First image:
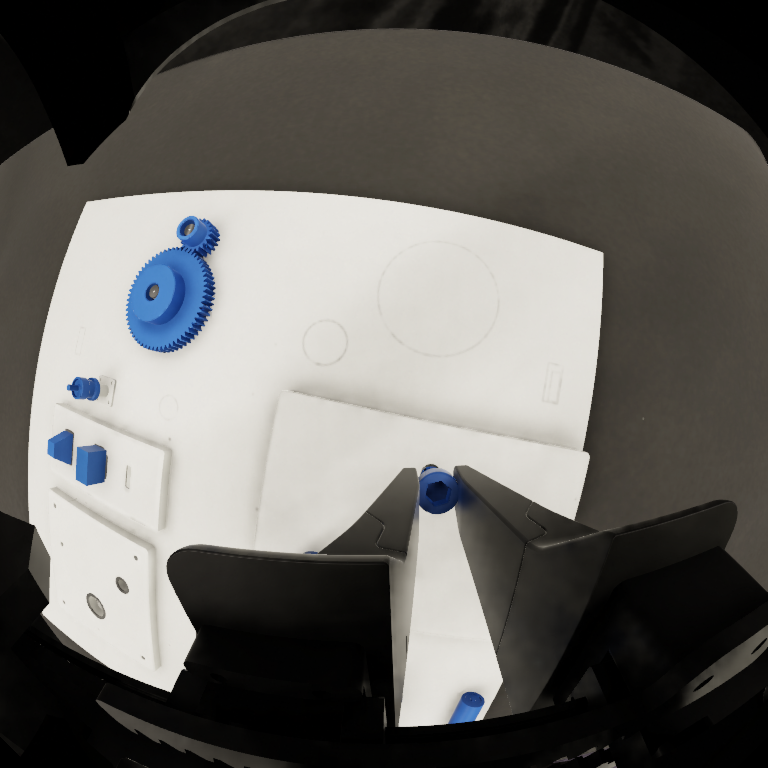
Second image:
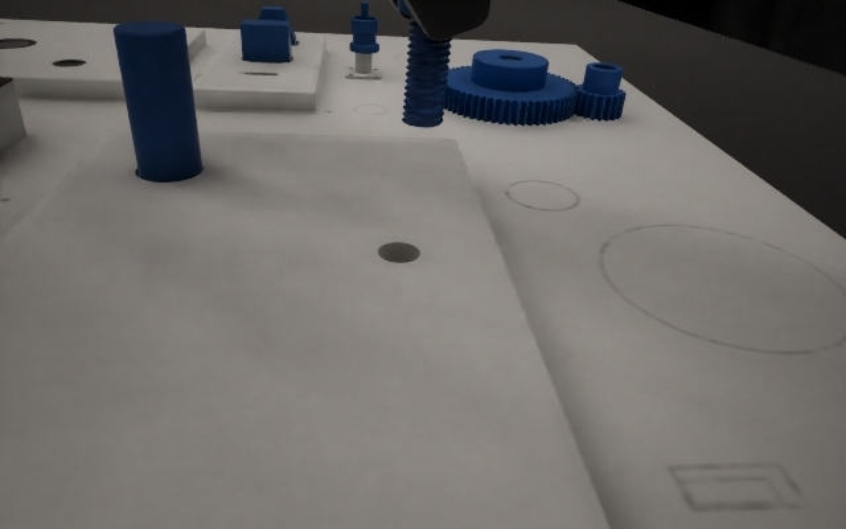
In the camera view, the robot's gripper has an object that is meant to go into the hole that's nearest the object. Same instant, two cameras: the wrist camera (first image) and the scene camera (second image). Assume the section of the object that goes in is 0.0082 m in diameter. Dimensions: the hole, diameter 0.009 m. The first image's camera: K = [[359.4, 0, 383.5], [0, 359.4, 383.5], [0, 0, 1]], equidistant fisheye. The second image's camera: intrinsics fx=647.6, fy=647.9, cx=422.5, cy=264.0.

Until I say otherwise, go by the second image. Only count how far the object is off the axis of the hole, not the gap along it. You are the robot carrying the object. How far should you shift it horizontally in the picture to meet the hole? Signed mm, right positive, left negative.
-3.4 mm
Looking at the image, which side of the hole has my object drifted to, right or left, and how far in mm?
Right, 3.4 mm
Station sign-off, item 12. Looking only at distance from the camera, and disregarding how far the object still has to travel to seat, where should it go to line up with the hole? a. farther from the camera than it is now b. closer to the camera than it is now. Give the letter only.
b
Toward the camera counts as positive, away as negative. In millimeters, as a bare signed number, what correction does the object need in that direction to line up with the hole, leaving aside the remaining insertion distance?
2.9
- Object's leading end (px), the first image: (430, 477)
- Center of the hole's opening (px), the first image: (430, 474)
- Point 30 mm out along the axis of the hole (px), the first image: (435, 488)
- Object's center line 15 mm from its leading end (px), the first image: (434, 484)
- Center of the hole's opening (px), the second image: (399, 251)
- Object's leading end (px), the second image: (422, 121)
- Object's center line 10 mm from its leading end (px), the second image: (427, 70)
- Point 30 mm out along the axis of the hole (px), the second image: (405, 115)
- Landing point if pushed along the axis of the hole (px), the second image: (414, 246)
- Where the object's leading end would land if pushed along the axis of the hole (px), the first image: (426, 465)
